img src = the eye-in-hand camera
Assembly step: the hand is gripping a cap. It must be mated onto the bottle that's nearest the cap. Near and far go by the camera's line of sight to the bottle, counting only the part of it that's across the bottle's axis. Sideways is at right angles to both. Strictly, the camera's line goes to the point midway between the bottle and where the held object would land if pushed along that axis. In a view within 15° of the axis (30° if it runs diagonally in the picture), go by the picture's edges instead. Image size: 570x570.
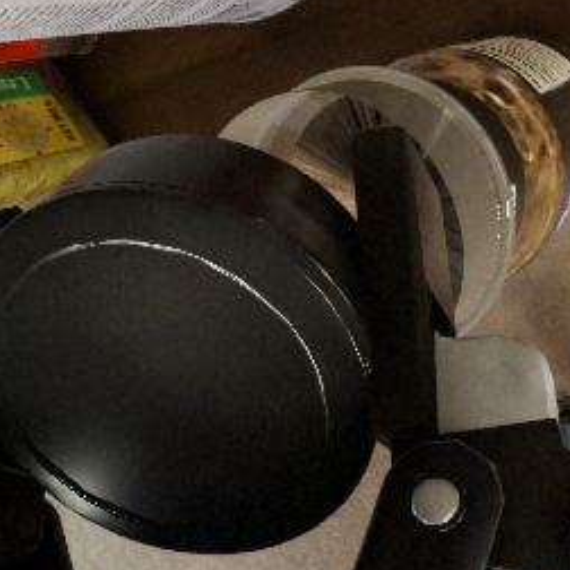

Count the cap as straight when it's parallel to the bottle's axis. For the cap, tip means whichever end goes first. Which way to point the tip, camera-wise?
Toward the camera.
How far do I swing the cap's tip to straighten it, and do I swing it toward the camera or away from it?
11°, toward the camera
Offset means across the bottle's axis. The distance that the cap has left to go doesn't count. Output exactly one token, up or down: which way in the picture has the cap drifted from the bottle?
down
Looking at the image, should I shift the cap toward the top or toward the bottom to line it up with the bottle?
Shift it toward the top of the image.
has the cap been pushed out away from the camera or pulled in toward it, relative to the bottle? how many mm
pushed out away from the camera, 6 mm
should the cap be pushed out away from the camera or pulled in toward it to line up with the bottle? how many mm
pulled in toward the camera, 6 mm
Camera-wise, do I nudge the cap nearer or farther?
nearer
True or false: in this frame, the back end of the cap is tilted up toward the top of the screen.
False
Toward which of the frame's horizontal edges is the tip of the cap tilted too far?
Toward the top edge
